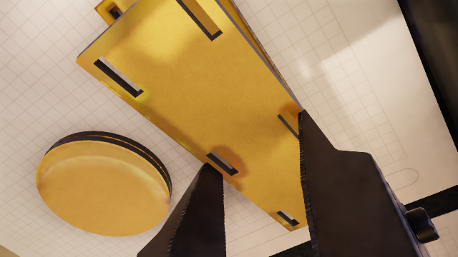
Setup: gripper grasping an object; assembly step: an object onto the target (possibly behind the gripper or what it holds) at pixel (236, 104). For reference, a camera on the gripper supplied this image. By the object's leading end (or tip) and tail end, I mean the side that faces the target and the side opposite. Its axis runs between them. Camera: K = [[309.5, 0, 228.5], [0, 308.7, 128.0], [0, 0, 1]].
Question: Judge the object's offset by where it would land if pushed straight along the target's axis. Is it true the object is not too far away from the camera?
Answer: No
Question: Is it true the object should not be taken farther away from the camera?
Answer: Yes
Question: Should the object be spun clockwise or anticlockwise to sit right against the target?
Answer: clockwise
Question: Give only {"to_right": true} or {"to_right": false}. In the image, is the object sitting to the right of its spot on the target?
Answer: {"to_right": true}
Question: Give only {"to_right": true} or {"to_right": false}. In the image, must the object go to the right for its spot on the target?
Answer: {"to_right": false}
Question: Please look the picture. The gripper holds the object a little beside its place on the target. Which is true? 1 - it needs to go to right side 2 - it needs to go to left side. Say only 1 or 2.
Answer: 2
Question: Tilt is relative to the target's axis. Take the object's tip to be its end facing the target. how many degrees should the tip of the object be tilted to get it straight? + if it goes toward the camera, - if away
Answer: -10°
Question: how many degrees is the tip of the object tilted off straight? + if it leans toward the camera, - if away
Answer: +10°
